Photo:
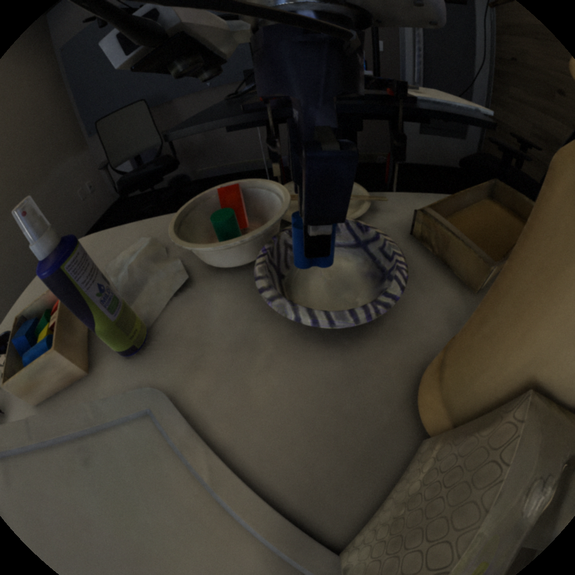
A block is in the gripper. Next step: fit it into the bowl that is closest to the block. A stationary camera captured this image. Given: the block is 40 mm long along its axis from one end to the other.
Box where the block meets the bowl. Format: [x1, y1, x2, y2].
[160, 130, 430, 400]
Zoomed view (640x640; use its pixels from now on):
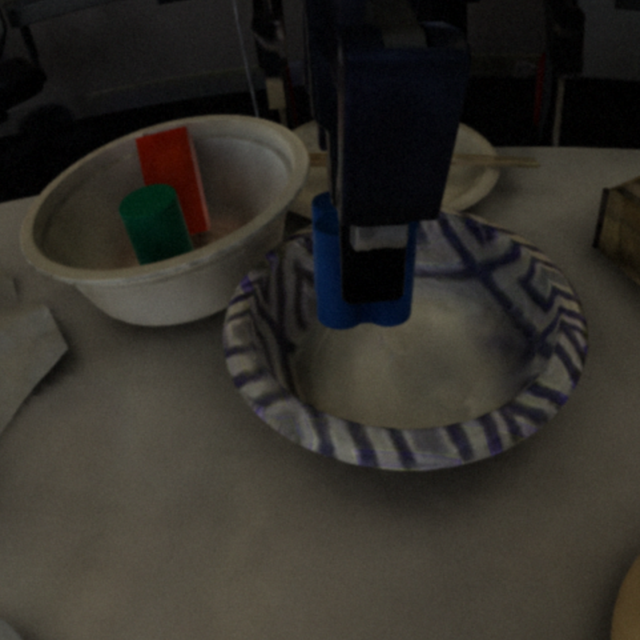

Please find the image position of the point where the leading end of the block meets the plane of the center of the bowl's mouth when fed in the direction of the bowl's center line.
(362, 309)

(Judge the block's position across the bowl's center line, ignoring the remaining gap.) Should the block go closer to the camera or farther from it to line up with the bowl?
Farther

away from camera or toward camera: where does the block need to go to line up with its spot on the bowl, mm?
away from camera, 5.0 mm

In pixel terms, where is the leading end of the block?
(361, 300)

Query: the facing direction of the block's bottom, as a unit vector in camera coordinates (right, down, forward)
[0.05, 0.73, 0.68]

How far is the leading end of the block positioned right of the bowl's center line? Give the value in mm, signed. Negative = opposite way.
-17.7

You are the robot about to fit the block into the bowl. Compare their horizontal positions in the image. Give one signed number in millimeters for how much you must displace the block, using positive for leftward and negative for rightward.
-17.7 mm

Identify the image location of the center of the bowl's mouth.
(405, 299)

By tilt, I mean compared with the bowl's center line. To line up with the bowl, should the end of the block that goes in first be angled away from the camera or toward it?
away

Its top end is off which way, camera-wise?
Away from the camera.

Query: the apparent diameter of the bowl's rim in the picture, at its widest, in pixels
309

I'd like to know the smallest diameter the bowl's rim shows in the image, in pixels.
216
